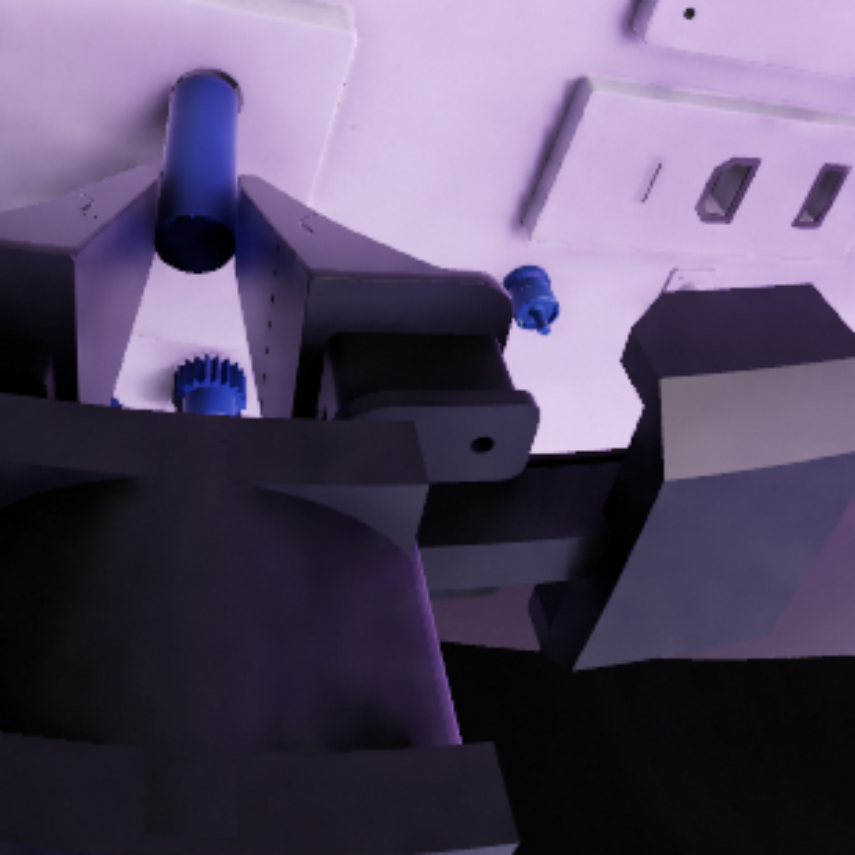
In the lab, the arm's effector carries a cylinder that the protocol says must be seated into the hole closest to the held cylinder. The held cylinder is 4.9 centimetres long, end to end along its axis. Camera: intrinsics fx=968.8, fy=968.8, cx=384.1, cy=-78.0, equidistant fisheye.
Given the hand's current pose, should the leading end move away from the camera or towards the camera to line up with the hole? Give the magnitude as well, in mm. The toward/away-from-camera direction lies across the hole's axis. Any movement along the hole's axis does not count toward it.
away, 0.6 mm

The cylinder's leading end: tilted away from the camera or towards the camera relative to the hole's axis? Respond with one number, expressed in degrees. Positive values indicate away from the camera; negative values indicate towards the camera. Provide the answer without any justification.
-4

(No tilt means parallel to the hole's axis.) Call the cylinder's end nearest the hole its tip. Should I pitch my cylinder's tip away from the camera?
Yes.
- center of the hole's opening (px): (206, 99)
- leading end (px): (204, 101)
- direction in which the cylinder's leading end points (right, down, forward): [-0.12, -0.41, 0.90]
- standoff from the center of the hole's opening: 1.7 mm
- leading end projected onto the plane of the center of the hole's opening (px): (204, 97)
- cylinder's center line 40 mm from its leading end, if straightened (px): (200, 206)
